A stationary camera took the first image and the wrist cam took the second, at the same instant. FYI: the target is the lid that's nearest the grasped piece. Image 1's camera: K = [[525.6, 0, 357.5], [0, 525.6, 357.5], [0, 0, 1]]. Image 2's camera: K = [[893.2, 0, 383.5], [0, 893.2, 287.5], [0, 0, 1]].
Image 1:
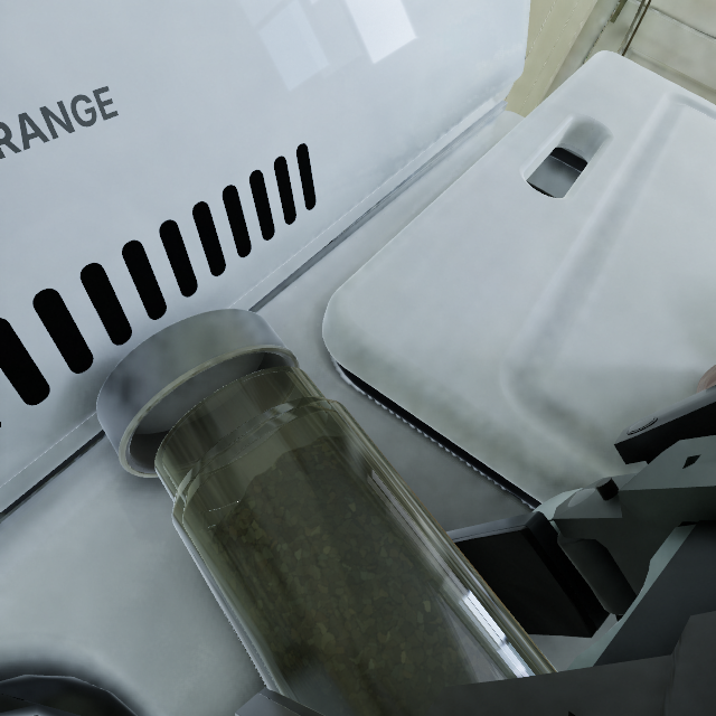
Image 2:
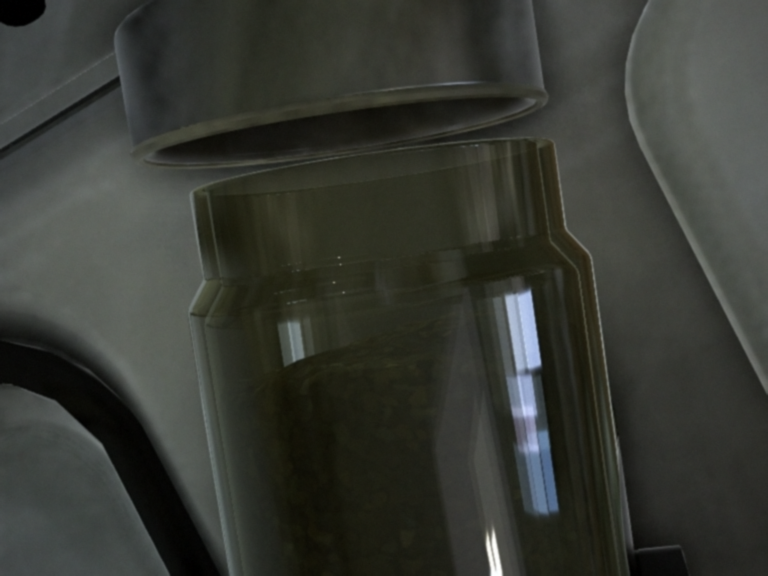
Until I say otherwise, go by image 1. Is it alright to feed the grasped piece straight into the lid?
No. Shift the grasped piece 2.5 mm left and 1.5 mm to the near side. Then slide it straight in.
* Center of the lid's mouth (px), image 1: (217, 415)
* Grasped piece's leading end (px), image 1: (236, 424)
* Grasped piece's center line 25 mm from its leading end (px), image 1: (296, 510)
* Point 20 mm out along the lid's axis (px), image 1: (263, 483)
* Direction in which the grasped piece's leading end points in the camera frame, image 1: [-0.60, -0.70, 0.38]
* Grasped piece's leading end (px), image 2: (371, 167)
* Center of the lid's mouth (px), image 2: (339, 135)
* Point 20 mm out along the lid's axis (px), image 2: (367, 312)
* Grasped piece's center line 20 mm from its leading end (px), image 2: (397, 343)
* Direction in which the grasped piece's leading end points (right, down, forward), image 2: [-0.15, -0.99, -0.06]
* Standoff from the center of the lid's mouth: 4.1 mm
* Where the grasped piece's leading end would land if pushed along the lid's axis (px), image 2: (365, 131)
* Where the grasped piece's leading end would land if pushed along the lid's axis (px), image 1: (228, 411)

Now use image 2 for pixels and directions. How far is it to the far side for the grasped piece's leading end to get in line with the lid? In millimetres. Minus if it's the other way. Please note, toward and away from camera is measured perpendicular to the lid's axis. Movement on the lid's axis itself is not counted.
-0.1

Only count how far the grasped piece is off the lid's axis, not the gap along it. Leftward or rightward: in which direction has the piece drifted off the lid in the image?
Rightward

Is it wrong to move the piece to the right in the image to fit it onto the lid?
Yes
